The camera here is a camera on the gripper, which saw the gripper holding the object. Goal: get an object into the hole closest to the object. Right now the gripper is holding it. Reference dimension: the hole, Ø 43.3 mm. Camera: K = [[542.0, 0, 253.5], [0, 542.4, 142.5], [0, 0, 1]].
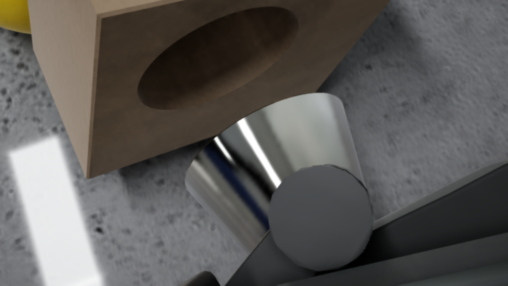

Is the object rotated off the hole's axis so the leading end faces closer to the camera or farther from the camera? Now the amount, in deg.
farther, 9 degrees
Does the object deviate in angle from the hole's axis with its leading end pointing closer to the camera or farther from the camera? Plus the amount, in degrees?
farther, 9 degrees
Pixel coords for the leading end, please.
(266, 148)
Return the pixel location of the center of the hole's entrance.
(220, 63)
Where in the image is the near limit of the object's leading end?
(247, 114)
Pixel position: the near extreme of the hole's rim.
(201, 26)
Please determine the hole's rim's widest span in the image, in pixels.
177 px
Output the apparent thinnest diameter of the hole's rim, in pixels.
72 px
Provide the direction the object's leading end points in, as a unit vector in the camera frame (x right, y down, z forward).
[-0.44, -0.80, 0.40]
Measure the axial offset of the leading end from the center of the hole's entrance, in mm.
24.5 mm
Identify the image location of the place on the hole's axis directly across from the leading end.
(264, 149)
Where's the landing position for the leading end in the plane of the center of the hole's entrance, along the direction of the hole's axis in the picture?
(222, 62)
